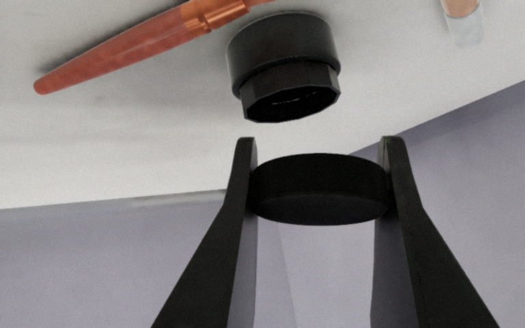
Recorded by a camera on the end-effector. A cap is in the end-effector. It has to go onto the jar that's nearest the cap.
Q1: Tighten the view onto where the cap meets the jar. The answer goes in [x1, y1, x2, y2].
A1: [160, 0, 400, 240]
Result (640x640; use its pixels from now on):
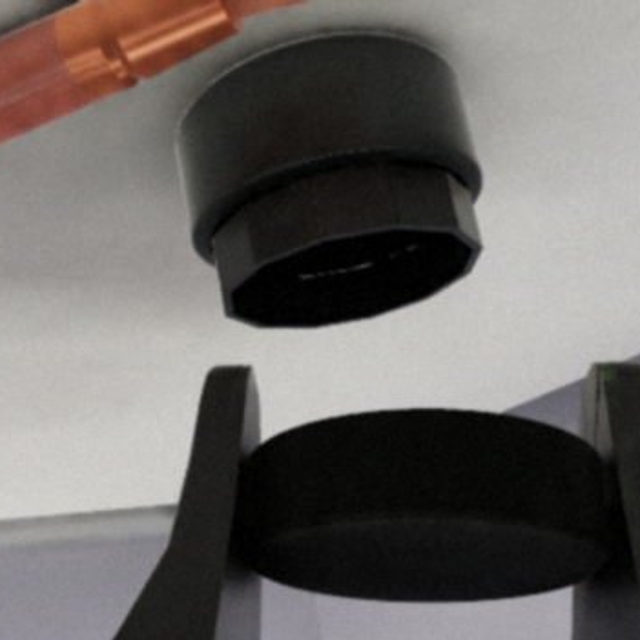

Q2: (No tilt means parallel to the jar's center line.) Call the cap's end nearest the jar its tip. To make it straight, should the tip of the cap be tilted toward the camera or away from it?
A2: The tip should be tilted 11° toward the camera.

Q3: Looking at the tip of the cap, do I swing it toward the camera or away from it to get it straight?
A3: Toward

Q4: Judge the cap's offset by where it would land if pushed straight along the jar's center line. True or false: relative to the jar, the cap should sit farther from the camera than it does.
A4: True

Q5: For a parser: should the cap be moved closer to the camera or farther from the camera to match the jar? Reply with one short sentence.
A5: It should be moved farther from the camera.

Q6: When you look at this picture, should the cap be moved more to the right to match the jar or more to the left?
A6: left

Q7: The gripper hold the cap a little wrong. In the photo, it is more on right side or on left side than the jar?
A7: Right side

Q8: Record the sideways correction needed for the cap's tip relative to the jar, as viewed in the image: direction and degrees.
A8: Left, 11°

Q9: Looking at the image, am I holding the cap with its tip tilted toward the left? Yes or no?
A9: No

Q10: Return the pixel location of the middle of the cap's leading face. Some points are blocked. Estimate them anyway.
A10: [419, 472]

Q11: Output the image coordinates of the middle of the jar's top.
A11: [350, 282]

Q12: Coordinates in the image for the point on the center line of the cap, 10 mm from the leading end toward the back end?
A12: [420, 544]

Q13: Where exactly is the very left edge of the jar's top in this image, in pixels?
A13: [222, 312]

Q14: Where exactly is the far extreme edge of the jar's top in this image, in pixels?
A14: [360, 320]

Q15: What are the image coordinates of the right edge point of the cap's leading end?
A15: [602, 468]

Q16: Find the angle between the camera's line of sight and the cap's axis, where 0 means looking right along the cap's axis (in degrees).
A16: 71 degrees

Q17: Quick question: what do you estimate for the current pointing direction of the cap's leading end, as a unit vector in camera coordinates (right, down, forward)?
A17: [0.04, -0.93, 0.35]

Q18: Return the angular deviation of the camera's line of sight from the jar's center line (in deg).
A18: 71 degrees

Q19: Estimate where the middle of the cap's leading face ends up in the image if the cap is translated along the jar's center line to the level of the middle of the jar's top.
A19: [370, 244]

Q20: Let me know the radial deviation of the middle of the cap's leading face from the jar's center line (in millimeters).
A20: 15 mm
